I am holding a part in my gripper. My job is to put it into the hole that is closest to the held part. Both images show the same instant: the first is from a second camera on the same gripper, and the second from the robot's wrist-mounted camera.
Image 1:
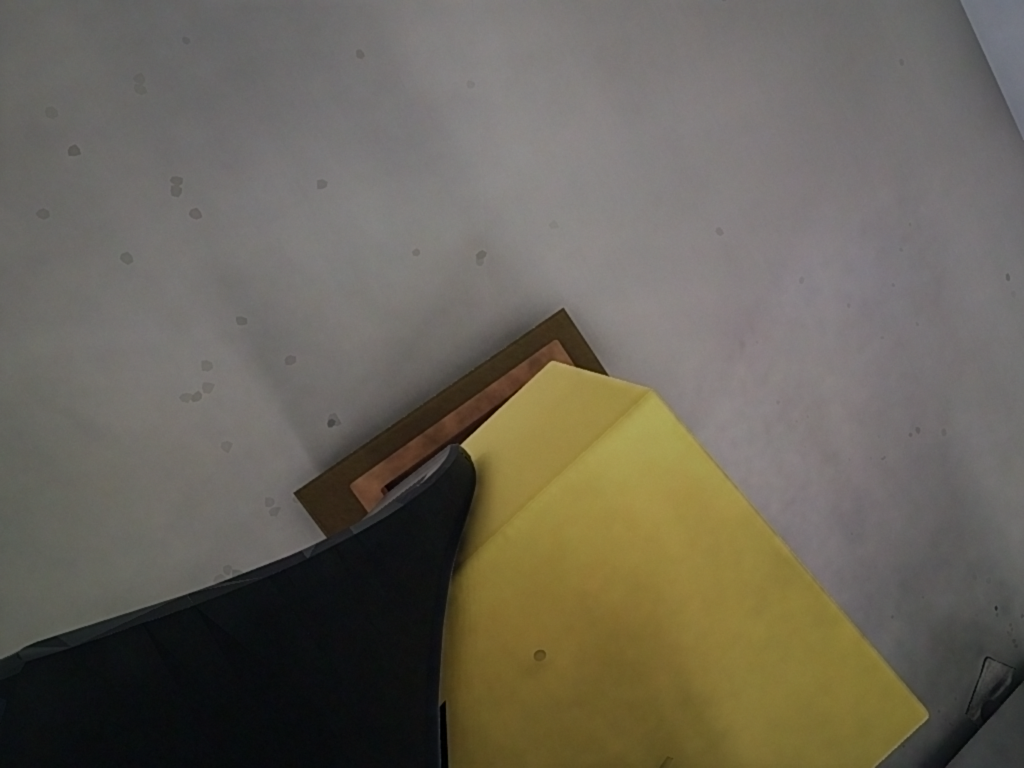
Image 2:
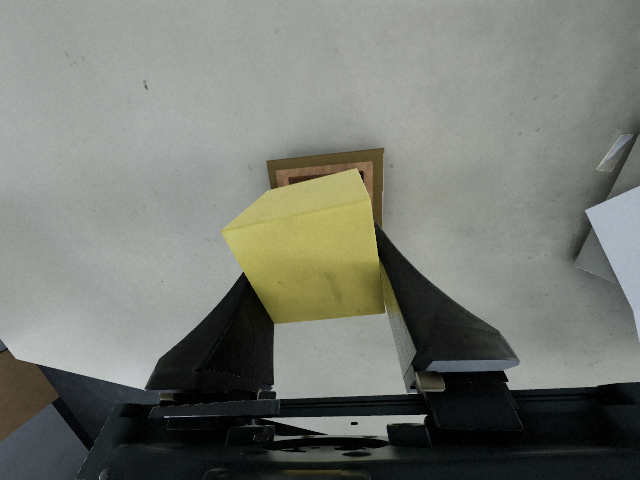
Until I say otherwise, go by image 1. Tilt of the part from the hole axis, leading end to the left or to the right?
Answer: Right

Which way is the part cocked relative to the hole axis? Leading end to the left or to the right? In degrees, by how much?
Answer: Right, 6 deg

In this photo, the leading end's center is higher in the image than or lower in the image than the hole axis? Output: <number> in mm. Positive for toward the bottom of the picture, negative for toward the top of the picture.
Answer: +1

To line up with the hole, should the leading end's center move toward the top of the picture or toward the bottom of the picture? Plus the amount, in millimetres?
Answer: Up, 1 mm

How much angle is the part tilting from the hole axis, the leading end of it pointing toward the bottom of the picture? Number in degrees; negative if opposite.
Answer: -9

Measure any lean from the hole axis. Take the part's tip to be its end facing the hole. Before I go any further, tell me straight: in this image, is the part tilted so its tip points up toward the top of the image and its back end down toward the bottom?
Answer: Yes

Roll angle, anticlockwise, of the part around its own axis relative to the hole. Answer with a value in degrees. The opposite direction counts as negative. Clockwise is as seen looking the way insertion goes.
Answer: +8

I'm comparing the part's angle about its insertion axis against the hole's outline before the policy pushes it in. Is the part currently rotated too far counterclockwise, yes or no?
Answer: Yes.

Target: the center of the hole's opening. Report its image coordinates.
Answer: [529, 509]

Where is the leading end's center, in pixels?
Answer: [543, 527]

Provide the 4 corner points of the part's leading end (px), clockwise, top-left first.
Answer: [370, 526], [552, 359], [703, 528], [535, 682]

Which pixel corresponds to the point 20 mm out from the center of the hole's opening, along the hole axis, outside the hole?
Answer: [550, 527]

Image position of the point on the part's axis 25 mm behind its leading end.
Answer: [565, 582]

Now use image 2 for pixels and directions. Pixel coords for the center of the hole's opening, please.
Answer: [325, 214]

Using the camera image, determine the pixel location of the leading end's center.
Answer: [321, 221]

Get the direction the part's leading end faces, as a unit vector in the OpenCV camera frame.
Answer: [0.09, -0.51, 0.86]

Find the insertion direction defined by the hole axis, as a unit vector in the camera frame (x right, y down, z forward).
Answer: [0.17, -0.34, 0.92]

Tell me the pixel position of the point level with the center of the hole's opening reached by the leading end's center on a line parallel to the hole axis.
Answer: [325, 215]

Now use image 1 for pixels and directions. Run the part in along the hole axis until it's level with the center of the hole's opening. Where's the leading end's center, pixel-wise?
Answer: [526, 511]
